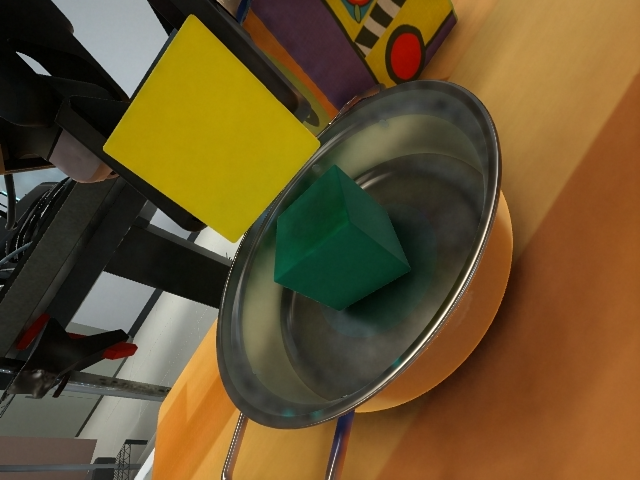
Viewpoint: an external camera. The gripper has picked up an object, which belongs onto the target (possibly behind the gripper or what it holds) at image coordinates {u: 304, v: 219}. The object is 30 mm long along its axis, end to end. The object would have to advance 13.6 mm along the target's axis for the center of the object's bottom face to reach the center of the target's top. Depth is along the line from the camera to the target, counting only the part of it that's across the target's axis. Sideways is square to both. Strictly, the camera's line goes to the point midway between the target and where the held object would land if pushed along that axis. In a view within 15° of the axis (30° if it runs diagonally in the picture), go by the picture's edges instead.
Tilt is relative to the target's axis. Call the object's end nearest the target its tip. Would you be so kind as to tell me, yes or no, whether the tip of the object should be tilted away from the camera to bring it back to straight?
Yes

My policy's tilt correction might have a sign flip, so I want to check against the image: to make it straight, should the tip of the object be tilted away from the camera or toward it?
The tip should be tilted away from the camera.

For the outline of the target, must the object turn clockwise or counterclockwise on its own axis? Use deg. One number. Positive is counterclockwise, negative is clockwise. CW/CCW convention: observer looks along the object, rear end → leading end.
-17

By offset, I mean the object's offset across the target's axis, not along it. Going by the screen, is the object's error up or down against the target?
The error is up on the screen.

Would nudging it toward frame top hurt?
Yes

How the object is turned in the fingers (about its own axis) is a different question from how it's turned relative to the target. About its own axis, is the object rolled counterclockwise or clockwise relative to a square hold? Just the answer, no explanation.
counterclockwise
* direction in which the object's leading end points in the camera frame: [0.72, 0.60, 0.34]
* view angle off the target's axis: 64°
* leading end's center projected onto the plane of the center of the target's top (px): [315, 212]
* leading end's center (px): [278, 185]

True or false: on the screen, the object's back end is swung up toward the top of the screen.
True

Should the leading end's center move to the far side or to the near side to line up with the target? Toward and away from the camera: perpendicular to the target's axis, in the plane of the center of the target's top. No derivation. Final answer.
far side

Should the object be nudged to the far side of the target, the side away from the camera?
Yes
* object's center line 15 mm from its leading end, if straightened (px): [226, 148]
